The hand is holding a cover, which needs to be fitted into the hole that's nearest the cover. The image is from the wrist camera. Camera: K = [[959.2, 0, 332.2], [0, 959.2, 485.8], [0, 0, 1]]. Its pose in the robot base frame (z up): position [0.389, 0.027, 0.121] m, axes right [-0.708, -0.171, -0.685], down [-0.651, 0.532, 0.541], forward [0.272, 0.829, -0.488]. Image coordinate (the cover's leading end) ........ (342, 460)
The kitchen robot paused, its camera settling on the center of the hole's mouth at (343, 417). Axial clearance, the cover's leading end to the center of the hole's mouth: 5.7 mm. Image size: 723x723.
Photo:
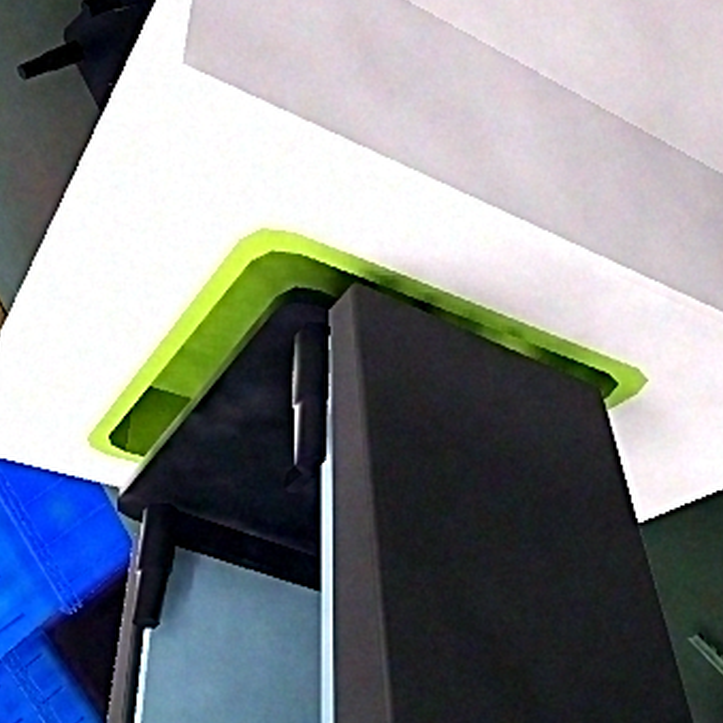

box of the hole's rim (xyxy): [100, 240, 632, 521]
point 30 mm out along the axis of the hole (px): (332, 666)
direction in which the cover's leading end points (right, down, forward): [0.03, -0.83, 0.56]
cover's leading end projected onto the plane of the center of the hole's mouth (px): (344, 416)

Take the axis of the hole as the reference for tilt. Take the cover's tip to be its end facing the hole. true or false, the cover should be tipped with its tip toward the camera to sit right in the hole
true

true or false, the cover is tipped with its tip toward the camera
false

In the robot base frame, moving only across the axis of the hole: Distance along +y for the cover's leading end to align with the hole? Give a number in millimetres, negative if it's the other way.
0

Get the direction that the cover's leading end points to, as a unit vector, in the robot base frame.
[0.67, 0.02, -0.74]

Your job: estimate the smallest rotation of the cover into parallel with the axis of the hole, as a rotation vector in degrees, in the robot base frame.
[-7, -1, -7]

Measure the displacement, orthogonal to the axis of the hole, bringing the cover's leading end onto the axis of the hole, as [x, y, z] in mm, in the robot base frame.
[0.1, 0.2, 0.1]

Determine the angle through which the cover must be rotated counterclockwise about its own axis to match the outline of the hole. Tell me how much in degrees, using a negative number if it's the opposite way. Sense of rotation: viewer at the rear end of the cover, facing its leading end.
2
